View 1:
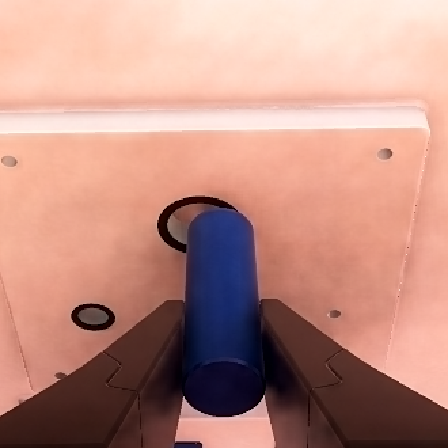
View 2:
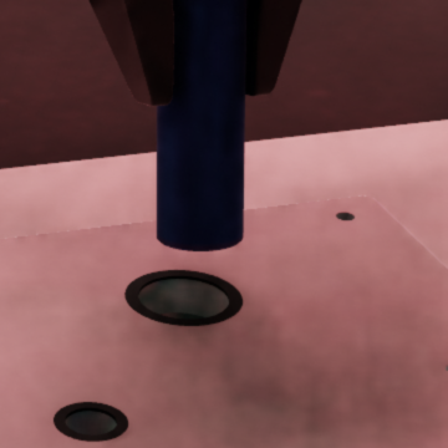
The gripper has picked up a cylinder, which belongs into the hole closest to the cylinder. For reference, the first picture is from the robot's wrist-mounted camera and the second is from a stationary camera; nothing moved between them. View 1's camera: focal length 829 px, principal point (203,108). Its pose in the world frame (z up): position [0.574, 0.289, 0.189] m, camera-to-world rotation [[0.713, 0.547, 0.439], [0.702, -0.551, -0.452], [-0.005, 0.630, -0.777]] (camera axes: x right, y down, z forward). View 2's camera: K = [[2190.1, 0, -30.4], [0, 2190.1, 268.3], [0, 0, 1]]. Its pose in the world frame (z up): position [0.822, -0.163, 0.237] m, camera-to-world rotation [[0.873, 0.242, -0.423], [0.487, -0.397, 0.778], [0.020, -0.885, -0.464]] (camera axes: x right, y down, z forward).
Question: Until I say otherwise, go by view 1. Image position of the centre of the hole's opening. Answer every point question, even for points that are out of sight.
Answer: (200,226)
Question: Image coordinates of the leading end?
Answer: (220,233)
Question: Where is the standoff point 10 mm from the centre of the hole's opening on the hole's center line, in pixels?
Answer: (199,256)
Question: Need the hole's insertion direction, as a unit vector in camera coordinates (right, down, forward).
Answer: [0.01, -0.63, 0.78]
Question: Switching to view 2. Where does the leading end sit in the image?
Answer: (199,239)
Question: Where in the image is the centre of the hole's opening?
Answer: (183,297)
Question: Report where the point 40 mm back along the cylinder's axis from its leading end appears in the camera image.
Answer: (201,31)
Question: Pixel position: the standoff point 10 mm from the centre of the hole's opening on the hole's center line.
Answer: (187,250)
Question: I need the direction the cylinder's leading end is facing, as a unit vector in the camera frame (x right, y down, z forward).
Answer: [0.03, 0.95, 0.31]
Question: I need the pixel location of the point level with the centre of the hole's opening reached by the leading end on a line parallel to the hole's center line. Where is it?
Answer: (196,278)
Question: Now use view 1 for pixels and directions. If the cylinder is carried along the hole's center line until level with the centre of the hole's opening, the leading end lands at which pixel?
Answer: (220,208)
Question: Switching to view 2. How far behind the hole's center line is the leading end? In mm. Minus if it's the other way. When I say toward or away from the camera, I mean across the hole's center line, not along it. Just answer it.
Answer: 8
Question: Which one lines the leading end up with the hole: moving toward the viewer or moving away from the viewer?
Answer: toward
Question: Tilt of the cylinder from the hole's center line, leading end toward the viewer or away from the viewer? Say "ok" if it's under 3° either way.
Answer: toward
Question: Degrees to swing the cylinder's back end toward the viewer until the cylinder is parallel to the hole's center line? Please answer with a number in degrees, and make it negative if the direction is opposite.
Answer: 9
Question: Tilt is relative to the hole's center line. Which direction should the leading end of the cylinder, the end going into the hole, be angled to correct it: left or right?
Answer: left
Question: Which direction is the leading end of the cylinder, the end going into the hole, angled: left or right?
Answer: right
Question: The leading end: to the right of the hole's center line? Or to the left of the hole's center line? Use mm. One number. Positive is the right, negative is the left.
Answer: 2
